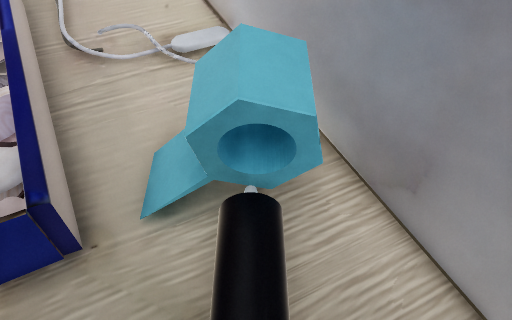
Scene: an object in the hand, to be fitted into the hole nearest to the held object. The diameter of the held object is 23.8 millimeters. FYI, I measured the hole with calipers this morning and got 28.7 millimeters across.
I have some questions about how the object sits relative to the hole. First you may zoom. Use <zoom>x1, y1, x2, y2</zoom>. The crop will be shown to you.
<zoom>110, 30, 400, 320</zoom>
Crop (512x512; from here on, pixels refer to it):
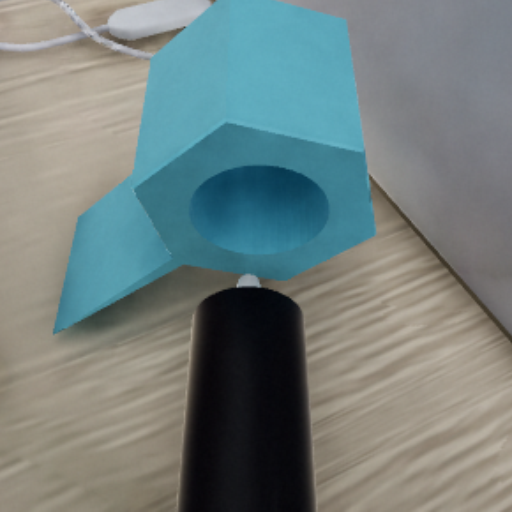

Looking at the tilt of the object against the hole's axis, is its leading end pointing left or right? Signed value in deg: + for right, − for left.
0

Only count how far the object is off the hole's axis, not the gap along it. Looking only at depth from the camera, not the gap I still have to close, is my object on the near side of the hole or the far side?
It's on the far side.

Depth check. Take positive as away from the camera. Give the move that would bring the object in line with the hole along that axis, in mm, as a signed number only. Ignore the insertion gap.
-20

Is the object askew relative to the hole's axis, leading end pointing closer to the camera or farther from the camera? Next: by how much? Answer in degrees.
8 deg farther
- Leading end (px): (248, 280)
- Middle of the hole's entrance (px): (259, 213)
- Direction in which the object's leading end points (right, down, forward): [0.00, -0.70, 0.72]
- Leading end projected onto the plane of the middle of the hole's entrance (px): (248, 268)
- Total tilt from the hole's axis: 8 deg
